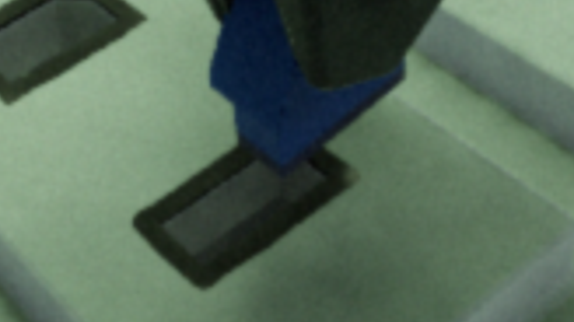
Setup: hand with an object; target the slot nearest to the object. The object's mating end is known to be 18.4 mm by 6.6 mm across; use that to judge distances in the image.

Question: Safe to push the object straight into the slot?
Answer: No. Tilt the object's top 4 degrees right and 5 degrees away from the camera, pivoting on its leading end. Shift the object 7.8 mm left and 3.0 mm towards the camera. Then guide it straight in.
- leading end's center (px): (321,110)
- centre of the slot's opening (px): (244,199)
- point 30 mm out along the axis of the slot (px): (245,8)
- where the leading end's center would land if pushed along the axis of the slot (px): (316,185)
